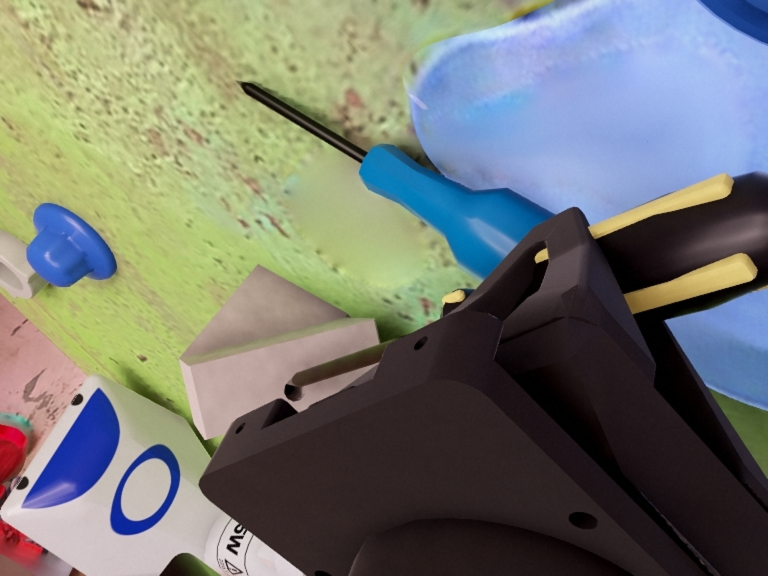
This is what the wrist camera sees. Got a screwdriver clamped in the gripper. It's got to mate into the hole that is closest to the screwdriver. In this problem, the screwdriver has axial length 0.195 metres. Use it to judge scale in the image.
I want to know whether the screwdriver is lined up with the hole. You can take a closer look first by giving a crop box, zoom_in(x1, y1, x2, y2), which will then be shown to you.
zoom_in(220, 330, 320, 430)
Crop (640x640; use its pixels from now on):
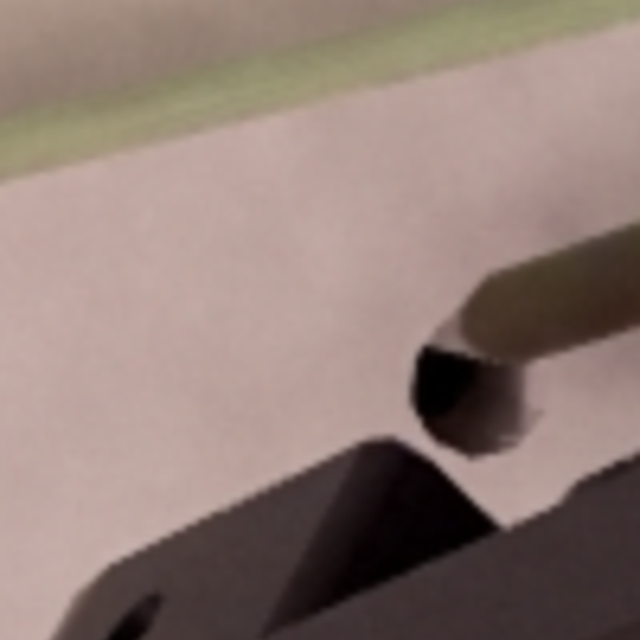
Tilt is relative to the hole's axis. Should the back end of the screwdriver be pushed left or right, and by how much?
Left, 19.4°
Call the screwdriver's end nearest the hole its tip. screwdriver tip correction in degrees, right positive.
19.4
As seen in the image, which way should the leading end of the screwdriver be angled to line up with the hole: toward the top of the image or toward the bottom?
top
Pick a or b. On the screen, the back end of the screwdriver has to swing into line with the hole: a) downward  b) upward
a
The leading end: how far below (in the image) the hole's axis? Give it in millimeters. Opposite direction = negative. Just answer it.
-3.2
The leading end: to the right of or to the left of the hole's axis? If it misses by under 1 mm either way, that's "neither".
Left
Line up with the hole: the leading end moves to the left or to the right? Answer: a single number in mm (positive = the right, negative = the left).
4.7
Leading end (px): (426,345)
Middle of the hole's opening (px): (480,385)
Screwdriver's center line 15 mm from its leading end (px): (560,301)
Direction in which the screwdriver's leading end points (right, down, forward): [-0.62, 0.26, 0.74]
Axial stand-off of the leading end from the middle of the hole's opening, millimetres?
Can't tell exactly from nearly end-on: roughly 0 to 29 mm. A side view would help.
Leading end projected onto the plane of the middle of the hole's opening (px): (405,336)
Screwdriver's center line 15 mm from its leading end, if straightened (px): (480,370)
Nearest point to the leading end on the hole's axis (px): (502,395)
